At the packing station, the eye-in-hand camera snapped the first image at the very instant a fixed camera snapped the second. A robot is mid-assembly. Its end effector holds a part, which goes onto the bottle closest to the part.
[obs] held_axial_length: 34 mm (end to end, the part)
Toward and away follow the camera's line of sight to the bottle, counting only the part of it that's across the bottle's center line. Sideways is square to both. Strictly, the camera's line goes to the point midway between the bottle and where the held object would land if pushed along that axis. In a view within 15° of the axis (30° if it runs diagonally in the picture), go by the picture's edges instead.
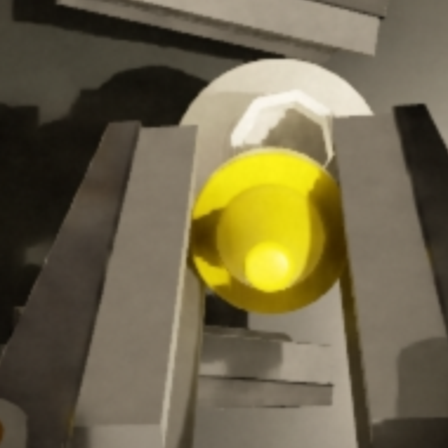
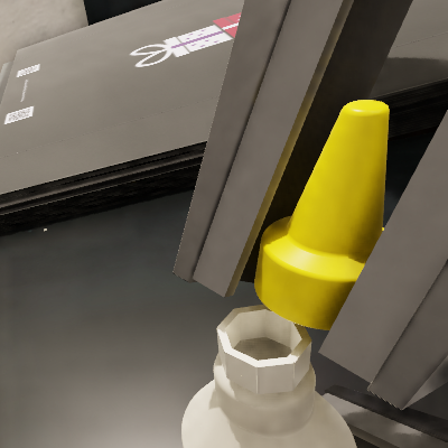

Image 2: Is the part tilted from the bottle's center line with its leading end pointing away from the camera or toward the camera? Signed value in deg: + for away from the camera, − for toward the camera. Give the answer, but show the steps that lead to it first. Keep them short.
If it were straight, the part would be seen about 46° from end-on
It's seen about 52° from end-on
Its top leans 52 - 46 = 6° away from the camera, so its leading end points toward the camera
Answer: -6
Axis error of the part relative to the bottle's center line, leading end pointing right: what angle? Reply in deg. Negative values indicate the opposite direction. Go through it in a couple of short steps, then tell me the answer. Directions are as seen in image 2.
Leading end at (315, 293)
30 mm back along its center line: (358, 132)
If it were straight, that would be at (330, 142)
The difference has a component of 29.6 px right
At about 8.74 px/mm, that's 29.6 / 8.74 = 3.4 mm
Its top leans asin(3.4 / 30) = 7° that way, so its leading end points left
Answer: -7
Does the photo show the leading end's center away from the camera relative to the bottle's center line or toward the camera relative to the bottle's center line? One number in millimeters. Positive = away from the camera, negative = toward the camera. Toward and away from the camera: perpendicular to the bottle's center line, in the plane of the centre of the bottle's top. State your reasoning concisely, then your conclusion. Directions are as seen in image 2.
Leading end at (315, 293), bottle at (261, 333)
Gap along the axis ≈ 4.5 mm
Pushed straight on, it lands at (314, 310)
Its miss has a component of 27.9 px away from the camera
Scale that way ≈ 3.98 px/mm
Offset = 27.9 / 3.98 = 7.0 mm
Answer: 7.0
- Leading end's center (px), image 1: (270, 222)
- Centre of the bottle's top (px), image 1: (287, 145)
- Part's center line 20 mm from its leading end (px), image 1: (269, 246)
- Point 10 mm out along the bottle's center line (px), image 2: (261, 295)
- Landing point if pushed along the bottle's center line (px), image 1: (269, 223)
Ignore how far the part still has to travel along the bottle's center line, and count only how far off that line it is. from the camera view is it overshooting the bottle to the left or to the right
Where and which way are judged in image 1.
to the left
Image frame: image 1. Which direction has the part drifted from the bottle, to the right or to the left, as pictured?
It has drifted to the left.
